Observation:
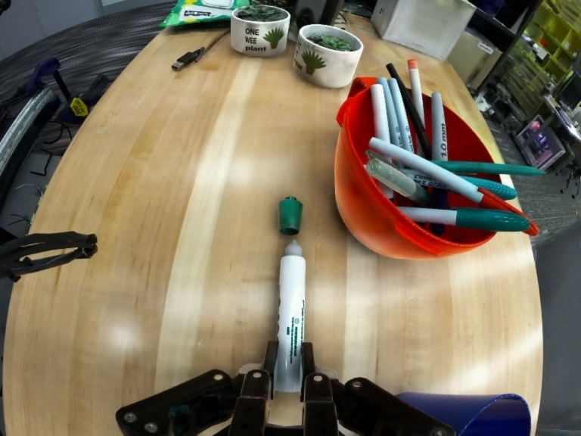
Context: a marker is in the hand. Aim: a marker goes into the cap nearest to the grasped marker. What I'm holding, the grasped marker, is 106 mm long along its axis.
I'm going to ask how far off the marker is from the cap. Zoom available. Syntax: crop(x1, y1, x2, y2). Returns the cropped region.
crop(250, 210, 350, 310)
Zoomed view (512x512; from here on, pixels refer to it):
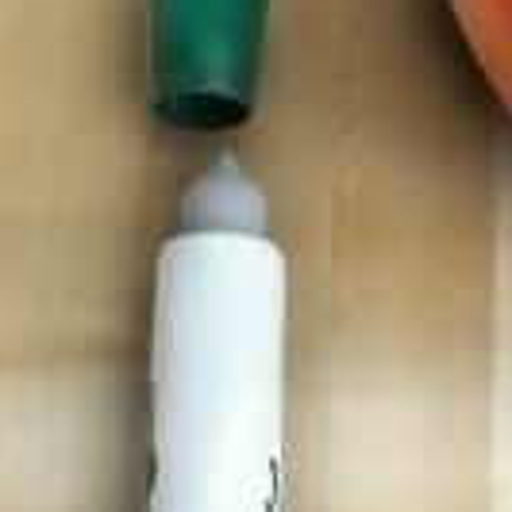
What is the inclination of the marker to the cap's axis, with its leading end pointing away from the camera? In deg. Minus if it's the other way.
1
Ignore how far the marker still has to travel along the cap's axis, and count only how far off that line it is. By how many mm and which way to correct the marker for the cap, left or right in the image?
3.5 mm left
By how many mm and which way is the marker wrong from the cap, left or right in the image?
3.5 mm right
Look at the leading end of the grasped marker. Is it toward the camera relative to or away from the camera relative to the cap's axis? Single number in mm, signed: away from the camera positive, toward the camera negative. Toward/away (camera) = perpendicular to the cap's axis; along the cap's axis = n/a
-0.1
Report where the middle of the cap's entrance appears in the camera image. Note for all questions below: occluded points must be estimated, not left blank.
[202, 111]
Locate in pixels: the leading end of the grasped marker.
[225, 149]
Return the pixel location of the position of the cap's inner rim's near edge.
[202, 92]
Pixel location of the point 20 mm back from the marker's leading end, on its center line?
[220, 284]
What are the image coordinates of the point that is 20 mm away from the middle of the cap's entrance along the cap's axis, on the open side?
[196, 244]
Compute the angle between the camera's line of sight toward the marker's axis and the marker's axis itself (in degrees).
68
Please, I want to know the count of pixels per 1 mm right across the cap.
6.9
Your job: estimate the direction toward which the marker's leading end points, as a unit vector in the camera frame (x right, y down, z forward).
[0.04, -0.90, 0.44]
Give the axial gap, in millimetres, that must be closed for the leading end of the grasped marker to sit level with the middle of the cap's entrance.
5.7 mm
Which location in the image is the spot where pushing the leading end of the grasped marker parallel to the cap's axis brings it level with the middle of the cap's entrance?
[226, 112]
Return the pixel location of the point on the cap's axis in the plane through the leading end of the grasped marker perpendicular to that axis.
[200, 148]
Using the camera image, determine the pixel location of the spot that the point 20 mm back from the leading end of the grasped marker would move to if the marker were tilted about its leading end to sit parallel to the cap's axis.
[220, 284]
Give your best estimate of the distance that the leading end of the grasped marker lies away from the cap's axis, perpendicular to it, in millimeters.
3.5
